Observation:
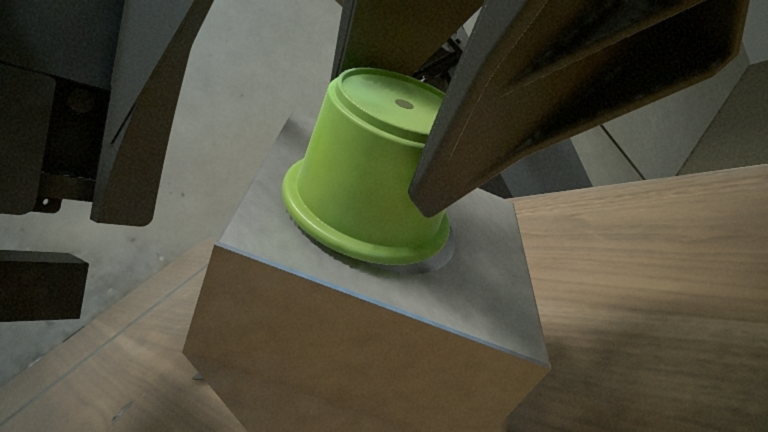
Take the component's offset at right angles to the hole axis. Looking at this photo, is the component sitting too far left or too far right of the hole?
It's sitting too far left.

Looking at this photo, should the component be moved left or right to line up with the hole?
It should be moved right.

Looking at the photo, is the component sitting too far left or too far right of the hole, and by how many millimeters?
Too far left, 3.4 mm

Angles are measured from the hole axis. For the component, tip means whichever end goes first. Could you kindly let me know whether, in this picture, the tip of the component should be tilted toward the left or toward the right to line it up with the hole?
The tip should be tilted toward the left.

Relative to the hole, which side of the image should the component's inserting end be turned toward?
Left

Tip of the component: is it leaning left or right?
Right.

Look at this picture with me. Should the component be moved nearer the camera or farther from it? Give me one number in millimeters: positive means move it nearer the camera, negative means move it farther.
-4.4 mm
